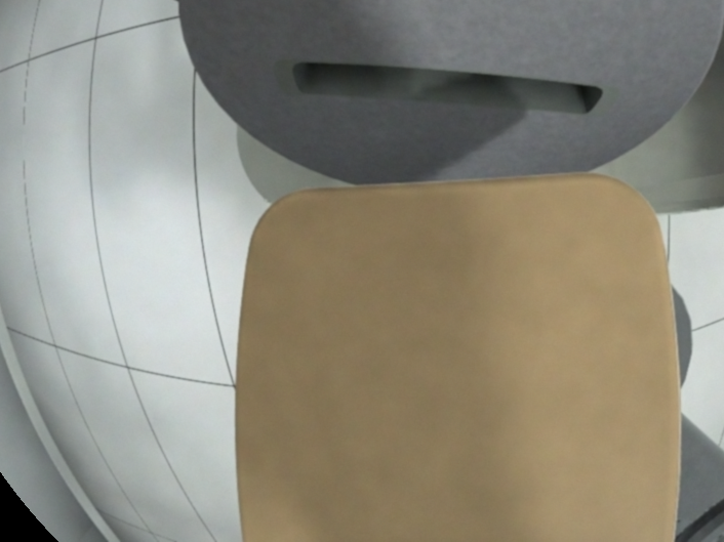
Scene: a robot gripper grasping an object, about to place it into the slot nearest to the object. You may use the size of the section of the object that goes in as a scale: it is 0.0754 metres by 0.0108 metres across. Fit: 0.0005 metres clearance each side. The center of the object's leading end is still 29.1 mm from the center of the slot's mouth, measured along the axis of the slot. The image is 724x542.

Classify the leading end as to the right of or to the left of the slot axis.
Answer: Left
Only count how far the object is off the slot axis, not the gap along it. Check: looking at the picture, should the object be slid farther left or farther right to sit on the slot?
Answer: Farther right
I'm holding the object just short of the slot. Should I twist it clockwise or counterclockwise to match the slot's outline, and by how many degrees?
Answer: Clockwise, 16 degrees.
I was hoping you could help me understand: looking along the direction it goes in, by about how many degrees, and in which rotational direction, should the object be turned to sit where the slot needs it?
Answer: 16° clockwise
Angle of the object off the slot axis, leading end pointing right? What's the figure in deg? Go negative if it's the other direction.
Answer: 0
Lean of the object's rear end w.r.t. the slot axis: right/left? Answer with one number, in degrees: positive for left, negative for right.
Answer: 0
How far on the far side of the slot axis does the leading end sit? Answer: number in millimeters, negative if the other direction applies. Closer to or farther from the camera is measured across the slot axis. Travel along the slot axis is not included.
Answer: -7
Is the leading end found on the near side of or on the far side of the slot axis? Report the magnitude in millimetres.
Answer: 7 mm to the near side
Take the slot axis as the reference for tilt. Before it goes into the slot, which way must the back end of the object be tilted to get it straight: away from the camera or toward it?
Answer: The back end must be tilted 3° toward the camera.
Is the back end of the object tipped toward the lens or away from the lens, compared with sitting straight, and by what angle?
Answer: Away from the lens, 3°
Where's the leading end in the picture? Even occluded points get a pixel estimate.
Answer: (442, 187)
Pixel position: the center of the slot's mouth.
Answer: (451, 87)
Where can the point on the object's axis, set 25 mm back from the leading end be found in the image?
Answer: (441, 327)
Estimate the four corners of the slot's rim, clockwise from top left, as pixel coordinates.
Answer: (289, 61), (607, 87), (589, 114), (299, 93)
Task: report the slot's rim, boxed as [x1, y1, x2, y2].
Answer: [289, 61, 607, 114]
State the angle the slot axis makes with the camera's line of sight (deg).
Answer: 50
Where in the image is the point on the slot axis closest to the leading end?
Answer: (451, 201)
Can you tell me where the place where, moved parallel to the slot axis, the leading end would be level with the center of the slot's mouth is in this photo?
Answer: (444, 67)
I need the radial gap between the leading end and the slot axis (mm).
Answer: 7
